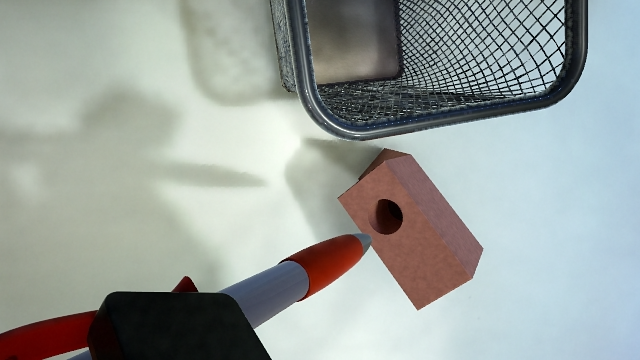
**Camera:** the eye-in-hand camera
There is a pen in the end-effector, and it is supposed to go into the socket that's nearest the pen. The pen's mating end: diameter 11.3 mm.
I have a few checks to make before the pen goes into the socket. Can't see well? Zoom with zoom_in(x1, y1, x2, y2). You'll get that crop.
zoom_in(310, 170, 430, 290)
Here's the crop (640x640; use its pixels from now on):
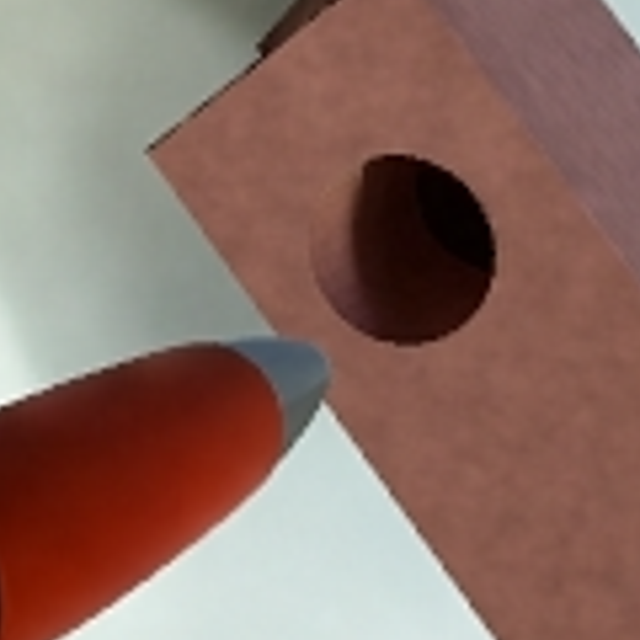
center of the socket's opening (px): [400, 250]
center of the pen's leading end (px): [303, 371]
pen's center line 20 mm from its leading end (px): [191, 432]
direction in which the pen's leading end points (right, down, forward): [0.43, -0.06, 0.90]
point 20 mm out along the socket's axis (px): [314, 303]
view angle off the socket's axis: 20.5 degrees
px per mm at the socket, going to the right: 12.6
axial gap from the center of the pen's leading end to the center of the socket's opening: 25 mm
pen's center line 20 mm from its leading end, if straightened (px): [191, 449]
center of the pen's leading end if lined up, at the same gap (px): [292, 317]

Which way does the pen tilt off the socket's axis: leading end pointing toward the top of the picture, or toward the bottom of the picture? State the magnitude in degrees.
down, 3.0 degrees

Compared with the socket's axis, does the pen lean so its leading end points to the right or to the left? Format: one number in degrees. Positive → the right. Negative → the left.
0.0

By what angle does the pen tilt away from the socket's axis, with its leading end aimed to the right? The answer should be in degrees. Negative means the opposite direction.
0.0

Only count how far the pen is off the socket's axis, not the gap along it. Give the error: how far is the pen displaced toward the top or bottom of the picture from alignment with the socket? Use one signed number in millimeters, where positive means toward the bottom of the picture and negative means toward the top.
+4 mm
